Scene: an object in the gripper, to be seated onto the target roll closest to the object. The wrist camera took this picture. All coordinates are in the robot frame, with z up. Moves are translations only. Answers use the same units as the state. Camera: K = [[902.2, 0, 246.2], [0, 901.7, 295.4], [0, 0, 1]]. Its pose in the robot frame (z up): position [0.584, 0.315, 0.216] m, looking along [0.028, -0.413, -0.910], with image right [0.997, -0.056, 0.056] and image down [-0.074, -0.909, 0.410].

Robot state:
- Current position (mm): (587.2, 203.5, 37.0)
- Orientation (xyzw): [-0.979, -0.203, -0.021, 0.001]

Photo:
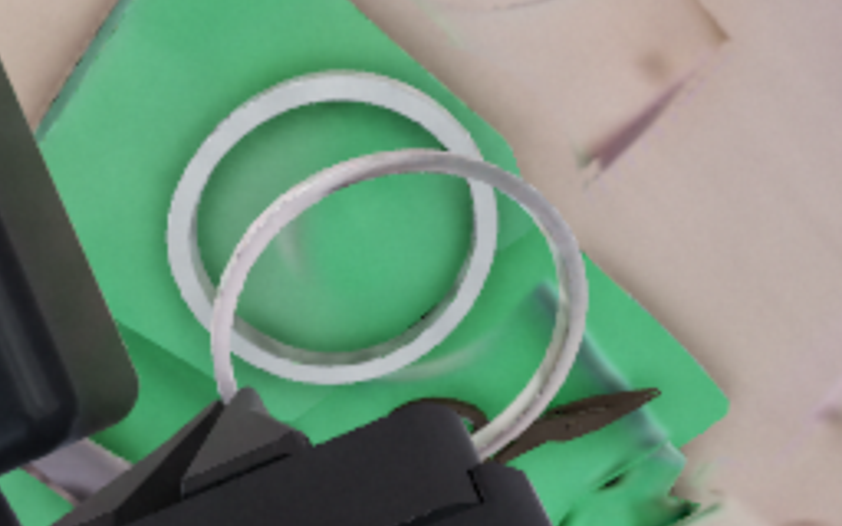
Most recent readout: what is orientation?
[-0.979, -0.203, -0.021, 0.001]
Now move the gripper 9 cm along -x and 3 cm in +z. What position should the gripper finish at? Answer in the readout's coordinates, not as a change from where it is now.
(497.2, 203.5, 67.0)
